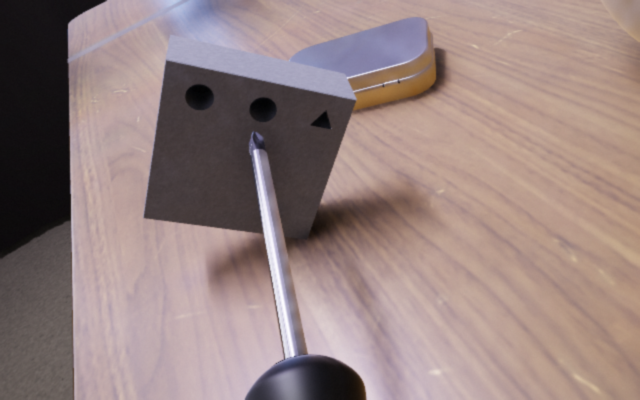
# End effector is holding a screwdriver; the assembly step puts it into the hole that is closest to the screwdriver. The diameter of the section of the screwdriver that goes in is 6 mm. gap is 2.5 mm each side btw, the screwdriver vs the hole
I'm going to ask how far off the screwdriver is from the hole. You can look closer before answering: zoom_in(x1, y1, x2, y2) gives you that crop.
zoom_in(190, 80, 310, 200)
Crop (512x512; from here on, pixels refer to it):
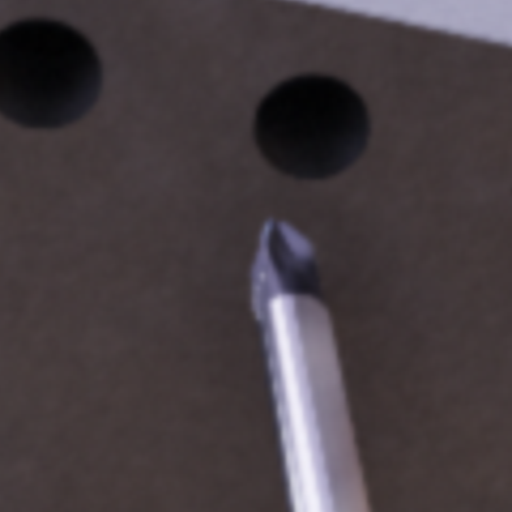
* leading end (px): (275,227)
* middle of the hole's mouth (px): (311,127)
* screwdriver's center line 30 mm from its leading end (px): (315,446)
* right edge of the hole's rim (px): (370,121)
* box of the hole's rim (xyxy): [253, 74, 370, 179]
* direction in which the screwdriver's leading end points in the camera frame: [-0.19, -0.66, 0.73]
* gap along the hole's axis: 18.2 mm
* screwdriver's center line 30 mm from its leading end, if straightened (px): (296,417)
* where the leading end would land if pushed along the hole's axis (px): (265,131)
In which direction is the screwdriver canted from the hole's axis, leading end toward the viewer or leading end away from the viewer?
toward
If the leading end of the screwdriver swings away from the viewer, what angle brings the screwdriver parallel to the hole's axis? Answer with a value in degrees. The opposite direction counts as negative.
+6
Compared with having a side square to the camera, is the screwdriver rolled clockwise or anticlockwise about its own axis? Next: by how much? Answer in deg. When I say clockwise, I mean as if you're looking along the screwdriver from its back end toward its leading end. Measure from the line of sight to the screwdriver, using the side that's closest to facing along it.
clockwise, 21 degrees
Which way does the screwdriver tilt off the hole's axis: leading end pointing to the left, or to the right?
left
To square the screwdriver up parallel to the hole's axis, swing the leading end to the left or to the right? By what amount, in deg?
right, 2 degrees
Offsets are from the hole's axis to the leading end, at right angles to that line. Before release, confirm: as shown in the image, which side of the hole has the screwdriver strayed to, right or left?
Left
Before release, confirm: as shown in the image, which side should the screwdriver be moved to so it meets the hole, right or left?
Right
